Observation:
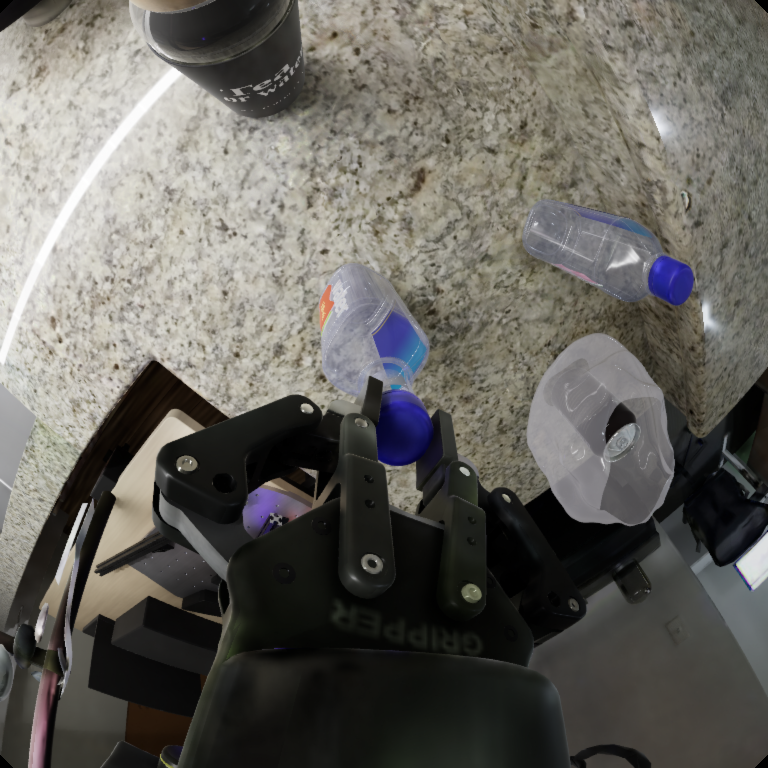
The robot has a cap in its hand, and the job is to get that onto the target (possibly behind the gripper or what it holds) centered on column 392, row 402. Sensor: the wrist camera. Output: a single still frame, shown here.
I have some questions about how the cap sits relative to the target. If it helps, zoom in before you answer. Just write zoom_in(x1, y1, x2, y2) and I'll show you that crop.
zoom_in(330, 330, 480, 480)
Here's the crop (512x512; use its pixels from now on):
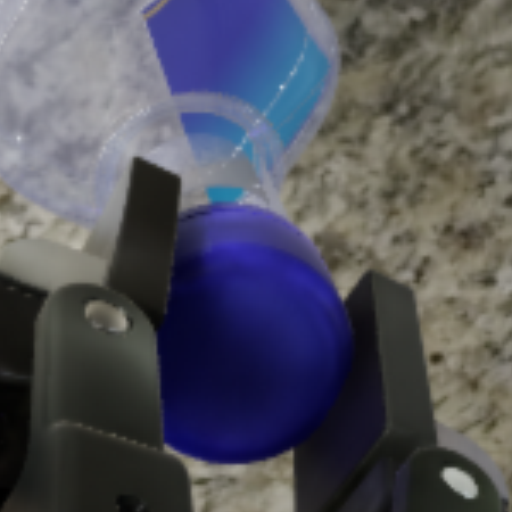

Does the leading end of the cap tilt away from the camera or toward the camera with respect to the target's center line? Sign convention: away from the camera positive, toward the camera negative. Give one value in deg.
+19

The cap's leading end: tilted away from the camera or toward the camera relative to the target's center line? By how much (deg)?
away, 19°

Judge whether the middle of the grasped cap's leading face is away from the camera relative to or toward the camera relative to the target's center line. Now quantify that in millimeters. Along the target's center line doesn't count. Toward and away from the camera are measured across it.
toward, 3.8 mm
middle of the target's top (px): [211, 245]
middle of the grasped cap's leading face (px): [223, 307]
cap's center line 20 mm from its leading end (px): [237, 360]
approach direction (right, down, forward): [-0.17, -0.52, 0.84]
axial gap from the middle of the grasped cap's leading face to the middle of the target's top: 19.9 mm
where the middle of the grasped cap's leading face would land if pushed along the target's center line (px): [198, 229]
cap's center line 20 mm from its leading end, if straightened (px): [254, 401]
